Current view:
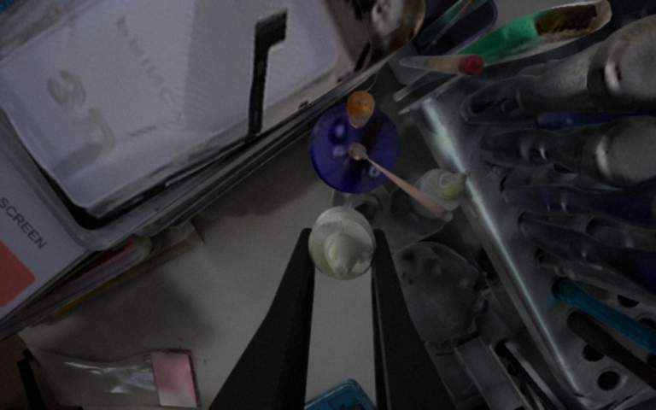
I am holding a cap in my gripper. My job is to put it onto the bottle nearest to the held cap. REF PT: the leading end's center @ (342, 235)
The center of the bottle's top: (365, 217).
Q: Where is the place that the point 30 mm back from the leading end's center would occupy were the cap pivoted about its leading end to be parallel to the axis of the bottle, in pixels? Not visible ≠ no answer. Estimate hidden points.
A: (341, 265)
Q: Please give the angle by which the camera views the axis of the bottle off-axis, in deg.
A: 15°
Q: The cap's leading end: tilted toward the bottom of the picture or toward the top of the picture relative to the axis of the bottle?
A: down
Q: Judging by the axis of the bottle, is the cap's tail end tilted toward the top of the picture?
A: yes
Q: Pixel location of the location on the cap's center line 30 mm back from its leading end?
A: (339, 257)
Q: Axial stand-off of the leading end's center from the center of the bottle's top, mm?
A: Unclear from nearly end-on: about 35 to 51 mm. A side view would help.
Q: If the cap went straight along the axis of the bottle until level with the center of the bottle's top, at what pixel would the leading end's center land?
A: (343, 212)
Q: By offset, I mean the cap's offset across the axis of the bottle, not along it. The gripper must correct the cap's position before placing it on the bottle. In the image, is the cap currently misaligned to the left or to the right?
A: To the left
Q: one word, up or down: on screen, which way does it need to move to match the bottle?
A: down
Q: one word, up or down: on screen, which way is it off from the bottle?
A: up
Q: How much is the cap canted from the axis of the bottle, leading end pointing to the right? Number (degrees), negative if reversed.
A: 1
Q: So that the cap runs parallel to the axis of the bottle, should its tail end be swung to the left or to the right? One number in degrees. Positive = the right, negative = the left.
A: 1
